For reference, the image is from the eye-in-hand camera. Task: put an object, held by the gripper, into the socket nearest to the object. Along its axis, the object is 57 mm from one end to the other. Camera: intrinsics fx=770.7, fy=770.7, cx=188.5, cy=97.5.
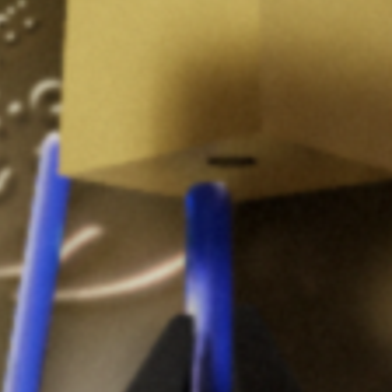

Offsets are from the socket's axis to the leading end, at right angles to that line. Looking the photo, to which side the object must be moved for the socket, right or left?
Right
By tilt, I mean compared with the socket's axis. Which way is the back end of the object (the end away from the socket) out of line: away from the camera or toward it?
Away from the camera
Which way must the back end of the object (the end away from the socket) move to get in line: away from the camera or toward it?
Toward it
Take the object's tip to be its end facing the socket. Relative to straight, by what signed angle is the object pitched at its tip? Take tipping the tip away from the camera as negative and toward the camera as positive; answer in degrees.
+9.0°
